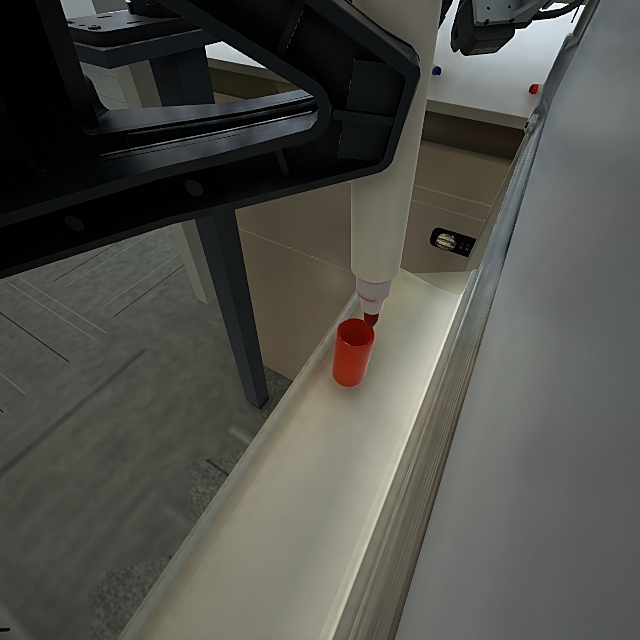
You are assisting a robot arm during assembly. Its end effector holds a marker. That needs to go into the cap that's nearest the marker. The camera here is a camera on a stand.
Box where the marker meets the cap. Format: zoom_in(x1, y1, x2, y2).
zoom_in(290, 230, 460, 400)
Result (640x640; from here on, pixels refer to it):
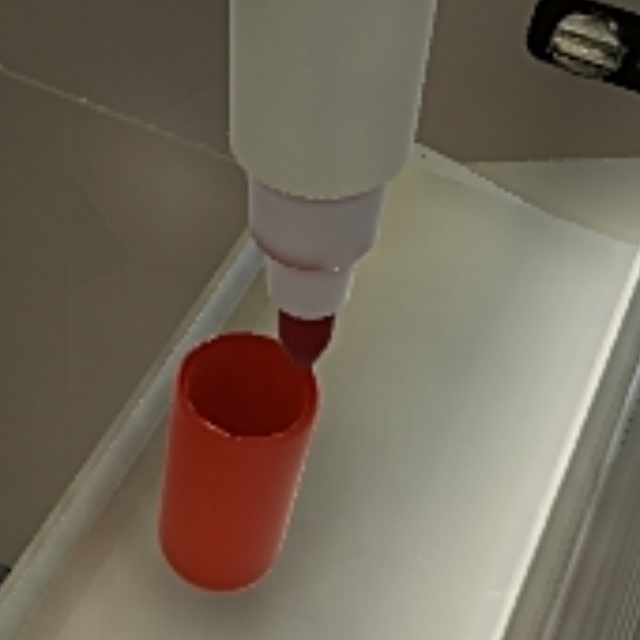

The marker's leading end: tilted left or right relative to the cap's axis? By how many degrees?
right, 4.4°

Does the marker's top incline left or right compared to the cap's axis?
left
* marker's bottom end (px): (302,361)
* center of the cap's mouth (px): (248,385)
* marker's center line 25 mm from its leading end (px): (325,74)
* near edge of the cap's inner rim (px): (238,433)
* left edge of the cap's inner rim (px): (187,374)
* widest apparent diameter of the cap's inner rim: 124 px
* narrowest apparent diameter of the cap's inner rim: 94 px
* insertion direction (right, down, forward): [-0.02, 0.66, 0.75]
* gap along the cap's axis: 3.0 mm
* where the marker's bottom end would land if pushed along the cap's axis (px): (297,388)
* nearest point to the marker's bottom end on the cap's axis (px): (252,358)
